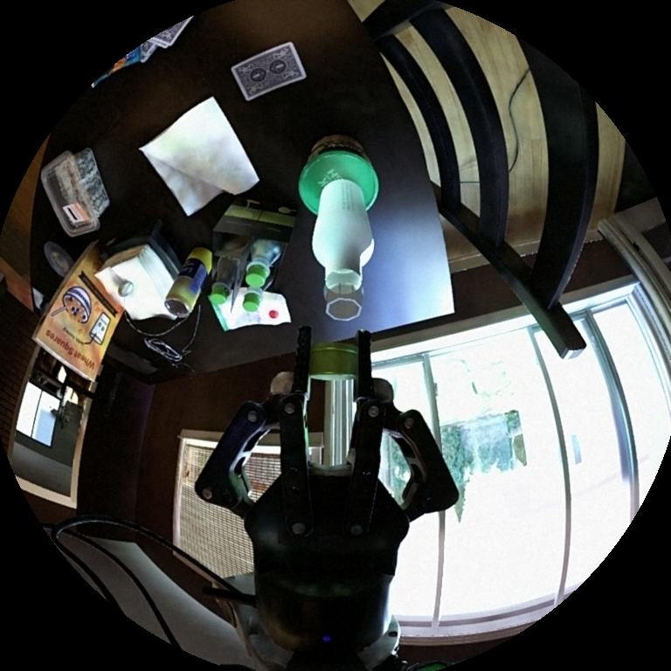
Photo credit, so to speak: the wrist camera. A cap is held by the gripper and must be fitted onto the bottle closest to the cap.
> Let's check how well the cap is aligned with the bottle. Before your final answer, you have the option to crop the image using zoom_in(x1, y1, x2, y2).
zoom_in(290, 290, 420, 420)
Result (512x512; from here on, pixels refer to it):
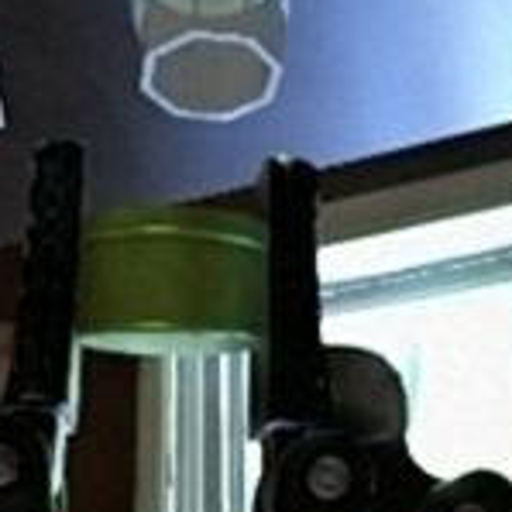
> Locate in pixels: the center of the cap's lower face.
[173, 230]
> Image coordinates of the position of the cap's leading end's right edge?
[272, 233]
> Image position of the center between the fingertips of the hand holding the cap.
[175, 175]
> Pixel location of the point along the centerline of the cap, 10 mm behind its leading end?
[170, 301]
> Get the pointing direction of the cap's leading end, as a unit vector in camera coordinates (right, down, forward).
[0.03, -0.96, 0.28]
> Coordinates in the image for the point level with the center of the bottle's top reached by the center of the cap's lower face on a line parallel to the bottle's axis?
[176, 79]
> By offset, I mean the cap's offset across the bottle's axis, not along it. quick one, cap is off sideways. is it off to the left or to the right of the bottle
to the left
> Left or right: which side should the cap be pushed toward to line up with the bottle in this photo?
right
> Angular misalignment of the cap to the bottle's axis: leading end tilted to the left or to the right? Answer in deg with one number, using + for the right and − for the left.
1
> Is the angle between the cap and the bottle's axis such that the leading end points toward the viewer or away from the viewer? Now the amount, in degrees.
16° toward
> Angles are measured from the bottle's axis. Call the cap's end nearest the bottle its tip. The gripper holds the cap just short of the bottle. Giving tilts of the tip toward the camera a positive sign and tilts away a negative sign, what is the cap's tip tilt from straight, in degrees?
+16°
